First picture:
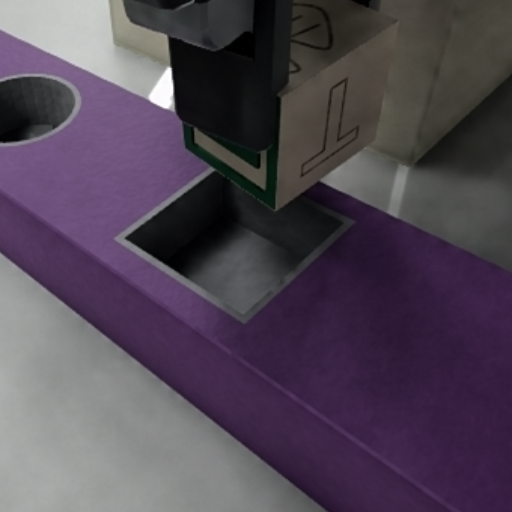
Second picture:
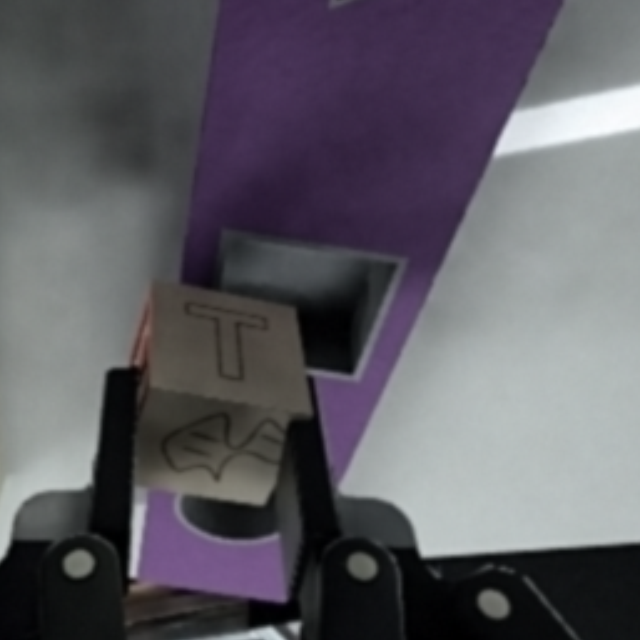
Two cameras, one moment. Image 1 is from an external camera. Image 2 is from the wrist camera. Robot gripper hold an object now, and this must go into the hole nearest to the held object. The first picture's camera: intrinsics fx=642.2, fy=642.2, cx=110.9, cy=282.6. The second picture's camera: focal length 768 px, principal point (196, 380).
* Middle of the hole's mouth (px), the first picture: (232, 230)
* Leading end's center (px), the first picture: (276, 145)
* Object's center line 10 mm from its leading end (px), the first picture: (278, 109)
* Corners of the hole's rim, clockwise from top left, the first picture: (123, 238), (225, 162), (344, 222), (242, 315)
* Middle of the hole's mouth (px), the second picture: (296, 311)
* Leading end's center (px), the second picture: (206, 343)
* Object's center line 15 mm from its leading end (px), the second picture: (207, 395)
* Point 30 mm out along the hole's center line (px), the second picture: (296, 414)
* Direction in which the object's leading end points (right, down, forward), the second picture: [-0.01, -0.72, 0.69]
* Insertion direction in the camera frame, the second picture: [0.09, -0.73, 0.68]
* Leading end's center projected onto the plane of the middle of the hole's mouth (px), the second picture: (210, 309)
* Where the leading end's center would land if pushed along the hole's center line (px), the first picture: (272, 182)
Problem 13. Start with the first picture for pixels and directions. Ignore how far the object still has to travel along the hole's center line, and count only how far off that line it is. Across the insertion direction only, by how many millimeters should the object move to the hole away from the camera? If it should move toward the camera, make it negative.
-17 mm
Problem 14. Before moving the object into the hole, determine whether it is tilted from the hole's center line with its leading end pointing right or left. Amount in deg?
2° right
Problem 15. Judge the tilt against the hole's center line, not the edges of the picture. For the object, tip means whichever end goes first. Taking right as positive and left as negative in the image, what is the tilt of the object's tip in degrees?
2°
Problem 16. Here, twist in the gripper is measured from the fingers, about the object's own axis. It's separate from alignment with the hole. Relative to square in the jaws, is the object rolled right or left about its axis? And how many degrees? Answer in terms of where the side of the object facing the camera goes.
12° left
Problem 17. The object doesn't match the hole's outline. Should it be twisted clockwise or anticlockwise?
anticlockwise
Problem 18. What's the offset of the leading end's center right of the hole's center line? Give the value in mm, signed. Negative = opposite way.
8
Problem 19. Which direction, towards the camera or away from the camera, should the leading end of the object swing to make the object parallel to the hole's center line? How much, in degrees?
5° towards
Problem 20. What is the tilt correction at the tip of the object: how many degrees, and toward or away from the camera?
5° toward the camera
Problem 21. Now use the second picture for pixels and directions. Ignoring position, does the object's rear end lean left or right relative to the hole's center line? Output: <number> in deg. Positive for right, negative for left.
6
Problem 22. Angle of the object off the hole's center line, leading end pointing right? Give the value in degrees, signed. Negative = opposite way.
-6
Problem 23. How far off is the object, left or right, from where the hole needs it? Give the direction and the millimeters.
19 mm left
